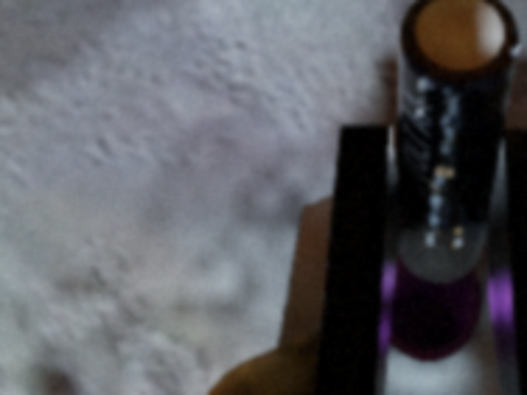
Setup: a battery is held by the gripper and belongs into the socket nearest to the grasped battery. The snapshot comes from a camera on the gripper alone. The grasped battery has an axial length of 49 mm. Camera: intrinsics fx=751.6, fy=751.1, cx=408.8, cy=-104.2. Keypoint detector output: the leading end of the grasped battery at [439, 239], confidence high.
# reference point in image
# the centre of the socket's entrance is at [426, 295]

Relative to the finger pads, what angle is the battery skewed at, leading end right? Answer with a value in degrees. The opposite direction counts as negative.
-2
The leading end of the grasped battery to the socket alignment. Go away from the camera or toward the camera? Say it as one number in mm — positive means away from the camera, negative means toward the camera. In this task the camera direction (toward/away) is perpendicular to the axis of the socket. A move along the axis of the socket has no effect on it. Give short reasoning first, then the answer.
Leading end at [439, 239], socket at [426, 295]
Gap along the axis ≈ 16.5 mm
Pushed straight in, it lands at [429, 284]
Its miss has a component of 11.1 px away from the camera
Scale that way ≈ 6.31 px/mm
Offset = 11.1 / 6.31 = 1.8 mm
Answer: -1.8
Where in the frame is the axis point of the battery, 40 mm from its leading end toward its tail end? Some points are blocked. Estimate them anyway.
[466, 86]
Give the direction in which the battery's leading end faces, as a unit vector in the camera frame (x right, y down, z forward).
[-0.05, 0.75, 0.66]
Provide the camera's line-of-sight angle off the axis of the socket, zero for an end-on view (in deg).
22°
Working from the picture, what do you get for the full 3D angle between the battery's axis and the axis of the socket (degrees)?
1°
